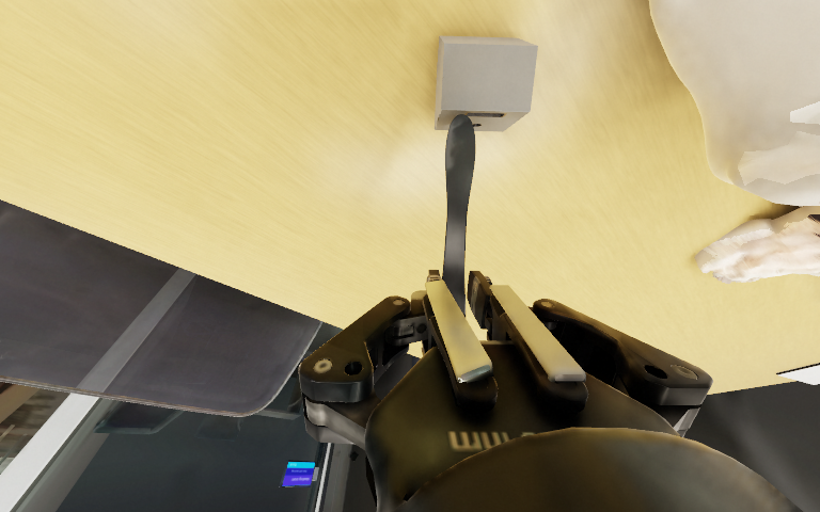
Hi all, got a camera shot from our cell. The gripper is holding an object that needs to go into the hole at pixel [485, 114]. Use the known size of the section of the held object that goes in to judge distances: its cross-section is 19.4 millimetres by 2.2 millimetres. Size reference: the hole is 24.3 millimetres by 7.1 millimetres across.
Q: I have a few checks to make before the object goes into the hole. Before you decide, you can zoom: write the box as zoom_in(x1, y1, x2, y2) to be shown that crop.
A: zoom_in(380, 60, 540, 220)
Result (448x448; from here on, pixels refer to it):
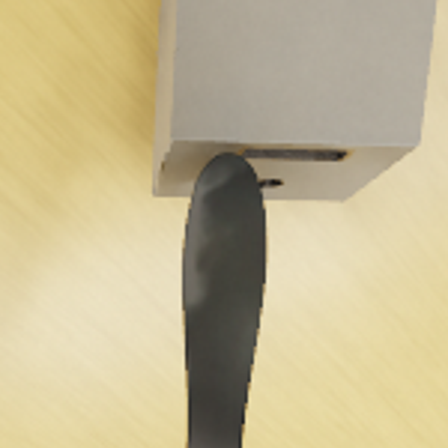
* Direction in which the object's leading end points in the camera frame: [0.03, -0.99, -0.10]
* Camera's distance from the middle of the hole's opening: 19.4 cm
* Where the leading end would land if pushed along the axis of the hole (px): (229, 148)
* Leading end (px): (229, 154)
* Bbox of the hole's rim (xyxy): [239, 147, 351, 161]
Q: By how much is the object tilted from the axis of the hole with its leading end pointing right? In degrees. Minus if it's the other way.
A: -1
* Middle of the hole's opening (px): (293, 154)
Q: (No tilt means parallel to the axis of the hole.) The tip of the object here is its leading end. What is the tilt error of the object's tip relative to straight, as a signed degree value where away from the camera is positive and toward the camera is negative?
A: +7°
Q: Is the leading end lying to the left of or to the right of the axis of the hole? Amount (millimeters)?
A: Left, 15 mm
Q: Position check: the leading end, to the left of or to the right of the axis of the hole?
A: Left
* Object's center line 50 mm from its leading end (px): (217, 374)
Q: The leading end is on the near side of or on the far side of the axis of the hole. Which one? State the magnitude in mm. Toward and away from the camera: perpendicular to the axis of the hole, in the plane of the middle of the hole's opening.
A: Near side, 6 mm
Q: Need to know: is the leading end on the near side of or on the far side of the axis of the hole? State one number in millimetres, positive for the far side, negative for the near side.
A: -6
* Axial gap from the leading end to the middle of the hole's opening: 1 mm
